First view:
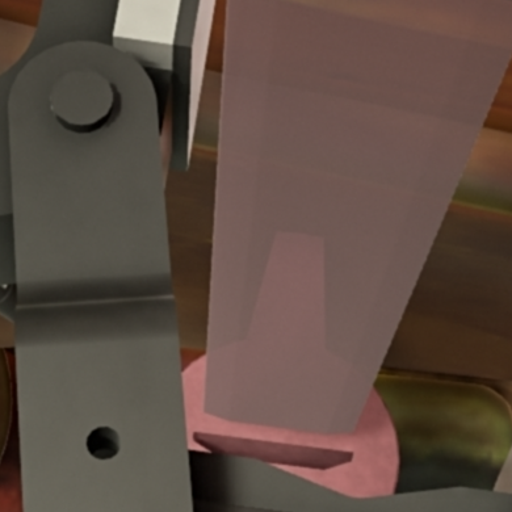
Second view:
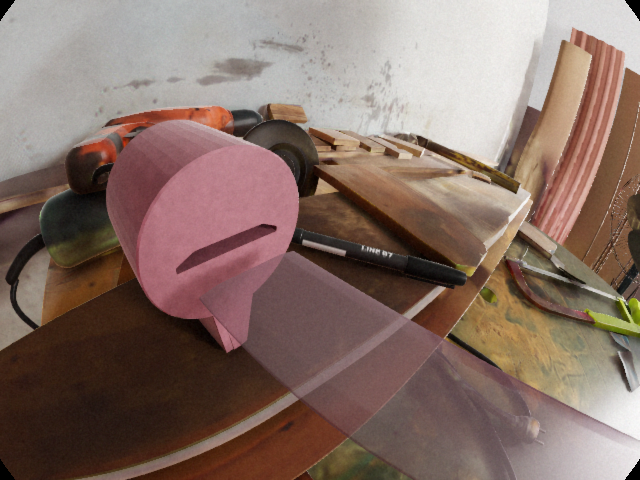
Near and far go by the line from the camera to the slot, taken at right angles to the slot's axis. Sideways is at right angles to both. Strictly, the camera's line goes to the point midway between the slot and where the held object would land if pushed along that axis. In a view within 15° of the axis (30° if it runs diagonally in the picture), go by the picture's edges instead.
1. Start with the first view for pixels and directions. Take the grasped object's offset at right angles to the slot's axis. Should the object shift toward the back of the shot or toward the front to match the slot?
Toward the front
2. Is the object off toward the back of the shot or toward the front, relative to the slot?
Toward the back
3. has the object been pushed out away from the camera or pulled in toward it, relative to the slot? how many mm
pushed out away from the camera, 3.4 mm
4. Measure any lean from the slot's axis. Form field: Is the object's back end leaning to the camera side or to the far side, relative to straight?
The back end leans 5° to the camera side.
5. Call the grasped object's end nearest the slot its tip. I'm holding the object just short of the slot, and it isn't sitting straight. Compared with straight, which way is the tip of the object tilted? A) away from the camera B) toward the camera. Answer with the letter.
A
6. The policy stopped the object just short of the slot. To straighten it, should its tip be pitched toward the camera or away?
Its tip should be pitched toward the camera.
